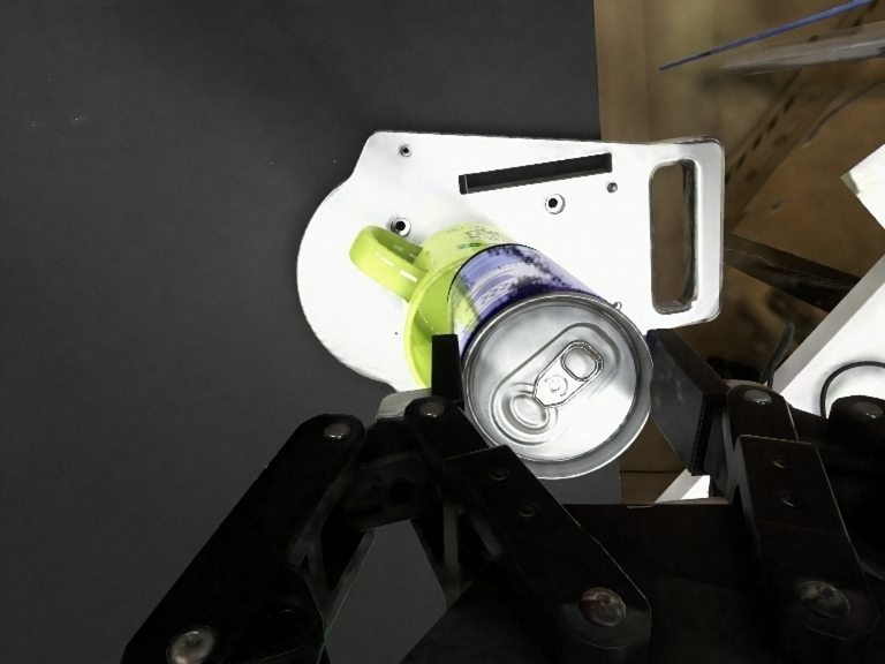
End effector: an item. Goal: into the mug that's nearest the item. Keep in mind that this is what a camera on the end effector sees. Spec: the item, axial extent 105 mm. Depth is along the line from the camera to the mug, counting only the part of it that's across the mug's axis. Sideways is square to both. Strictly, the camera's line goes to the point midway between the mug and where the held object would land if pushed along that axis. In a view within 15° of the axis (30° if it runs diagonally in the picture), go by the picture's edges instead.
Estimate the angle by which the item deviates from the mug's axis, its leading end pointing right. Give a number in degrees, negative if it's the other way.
+1
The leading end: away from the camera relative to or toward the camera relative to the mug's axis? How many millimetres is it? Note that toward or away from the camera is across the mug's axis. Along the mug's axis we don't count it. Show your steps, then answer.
Leading end at [507, 304], mug at [492, 340]
Gap along the axis ≈ 27.5 mm
Pushed straight in, it lands at [497, 287]
Its miss has a component of 44.6 px toward the camera
Scale that way ≈ 1.98 px/mm
Offset = 44.6 / 1.98 = 22.5 mm
So: Toward, 22.5 mm
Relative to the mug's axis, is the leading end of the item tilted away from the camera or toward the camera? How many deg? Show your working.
Leading end at [507, 304]
50 mm back along its center line: [525, 335]
If it were straight, that would be at [533, 344]
The difference has a component of 11.8 px toward the camera
At about 2.65 px/mm, that's 11.8 / 2.65 = 4.5 mm
Its tail end leans asin(4.5 / 50) = 5° that way, so its leading end points away from the camera
So: Away, 5°
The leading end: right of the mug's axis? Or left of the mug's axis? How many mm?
Right, 13.5 mm
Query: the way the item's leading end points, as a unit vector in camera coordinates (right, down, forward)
[-0.02, -0.26, 0.97]
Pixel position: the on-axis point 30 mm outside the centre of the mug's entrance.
[503, 363]
